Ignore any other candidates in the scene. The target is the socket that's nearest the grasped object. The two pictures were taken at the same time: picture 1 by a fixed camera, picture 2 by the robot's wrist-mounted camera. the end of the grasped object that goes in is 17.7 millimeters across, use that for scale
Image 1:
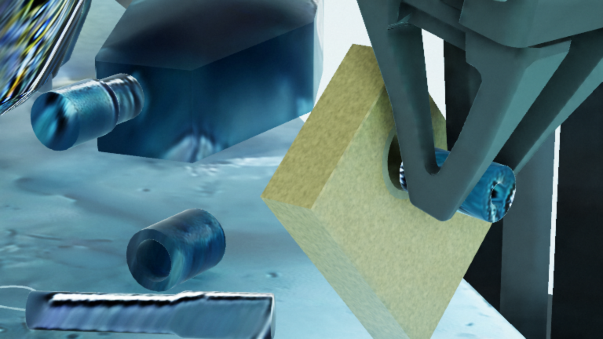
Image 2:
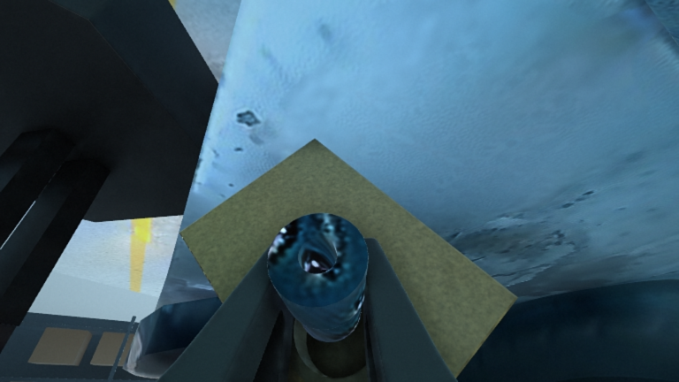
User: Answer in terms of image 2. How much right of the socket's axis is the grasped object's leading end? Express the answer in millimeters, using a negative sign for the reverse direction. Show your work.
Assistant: Leading end at (330, 308), socket at (336, 326)
Gap along the axis ≈ 1.4 mm
Pushed straight in, it lands at (331, 309)
Its miss has a component of 5.4 px left
Scale that way ≈ 3.73 px/mm
Offset = 5.4 / 3.73 = 1.4 mm
=> -1.4
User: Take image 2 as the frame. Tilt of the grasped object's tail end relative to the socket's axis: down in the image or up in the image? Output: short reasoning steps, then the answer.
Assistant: Leading end at (330, 308)
30 mm back along its center line: (318, 260)
If it were straight, that would be at (309, 270)
The difference has a component of 10.0 px up in the image
At about 5.32 px/mm, that's 10.0 / 5.32 = 1.9 mm
Its tail end leans asin(1.9 / 30) = 4° that way, so its leading end points down in the image
=> Up
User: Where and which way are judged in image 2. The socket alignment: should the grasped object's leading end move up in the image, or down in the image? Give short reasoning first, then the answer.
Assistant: Leading end at (330, 308), socket at (336, 326)
Gap along the axis ≈ 1.4 mm
Pushed straight in, it lands at (331, 309)
Its miss has a component of 17.1 px up in the image
Scale that way ≈ 4.03 px/mm
Offset = 17.1 / 4.03 = 4.2 mm
=> Down
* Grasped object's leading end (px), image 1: (415, 168)
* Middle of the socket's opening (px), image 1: (409, 155)
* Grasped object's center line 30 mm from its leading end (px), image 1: (491, 192)
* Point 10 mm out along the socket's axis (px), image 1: (435, 160)
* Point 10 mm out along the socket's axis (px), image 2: (331, 319)
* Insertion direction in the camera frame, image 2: [0.10, 0.56, 0.82]
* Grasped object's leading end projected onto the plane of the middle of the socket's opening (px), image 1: (411, 167)
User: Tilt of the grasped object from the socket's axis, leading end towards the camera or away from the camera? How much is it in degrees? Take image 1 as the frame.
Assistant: Away, 2 degrees
